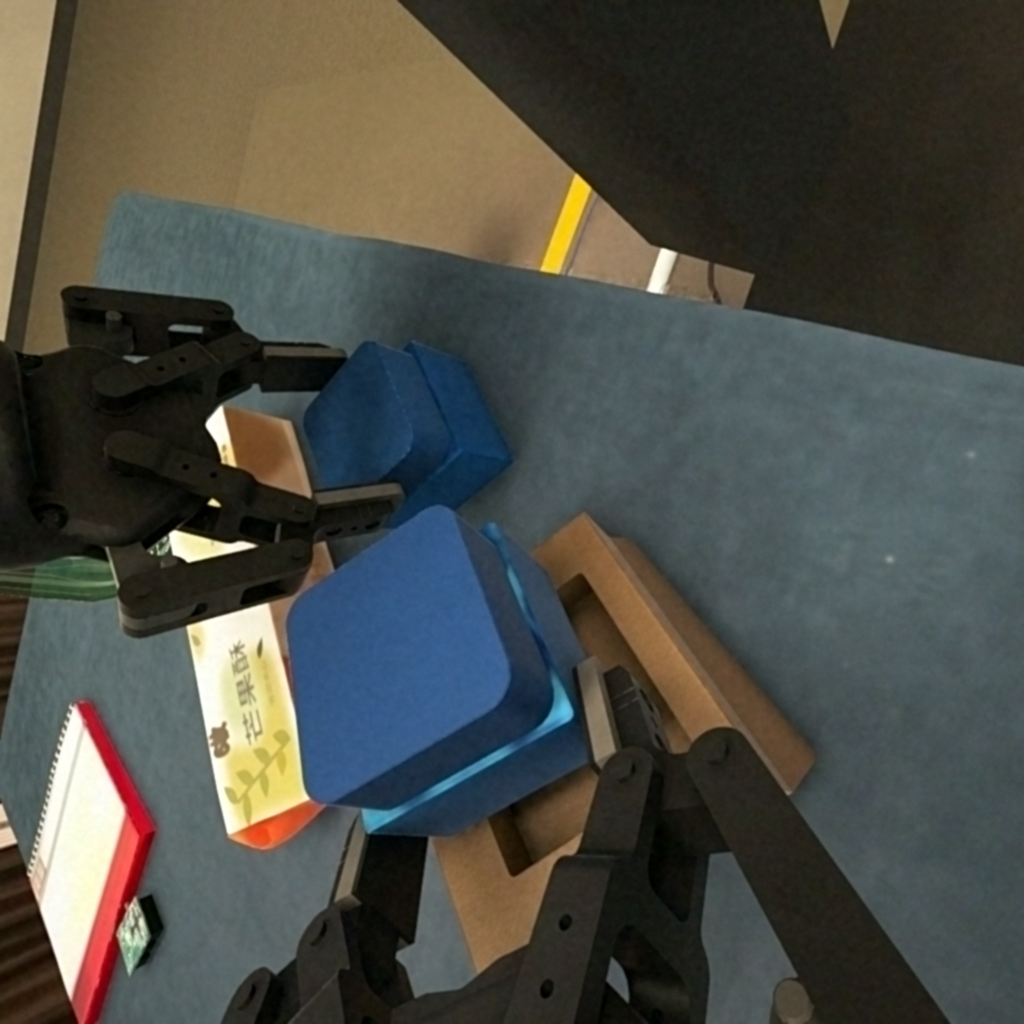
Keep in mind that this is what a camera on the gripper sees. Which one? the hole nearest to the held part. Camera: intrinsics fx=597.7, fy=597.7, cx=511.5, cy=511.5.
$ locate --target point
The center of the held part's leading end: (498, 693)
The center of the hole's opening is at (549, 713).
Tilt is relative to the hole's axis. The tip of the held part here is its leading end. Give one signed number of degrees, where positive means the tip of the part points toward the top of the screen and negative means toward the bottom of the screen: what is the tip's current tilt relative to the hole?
-3
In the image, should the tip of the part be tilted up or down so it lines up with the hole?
up
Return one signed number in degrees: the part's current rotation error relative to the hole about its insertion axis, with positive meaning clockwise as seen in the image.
5
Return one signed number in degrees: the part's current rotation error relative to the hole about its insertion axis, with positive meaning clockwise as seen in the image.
5
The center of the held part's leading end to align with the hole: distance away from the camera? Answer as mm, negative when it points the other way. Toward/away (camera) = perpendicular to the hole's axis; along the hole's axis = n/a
-17
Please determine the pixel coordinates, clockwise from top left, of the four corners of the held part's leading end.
(400, 656), (545, 566), (626, 741), (445, 839)
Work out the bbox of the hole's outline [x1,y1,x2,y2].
[433, 570, 700, 879]
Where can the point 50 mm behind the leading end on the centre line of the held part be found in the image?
(405, 651)
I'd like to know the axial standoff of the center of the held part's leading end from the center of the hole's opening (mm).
4 mm
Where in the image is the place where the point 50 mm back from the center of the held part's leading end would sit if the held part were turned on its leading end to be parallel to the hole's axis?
(402, 663)
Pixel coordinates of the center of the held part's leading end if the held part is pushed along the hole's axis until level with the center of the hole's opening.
(504, 694)
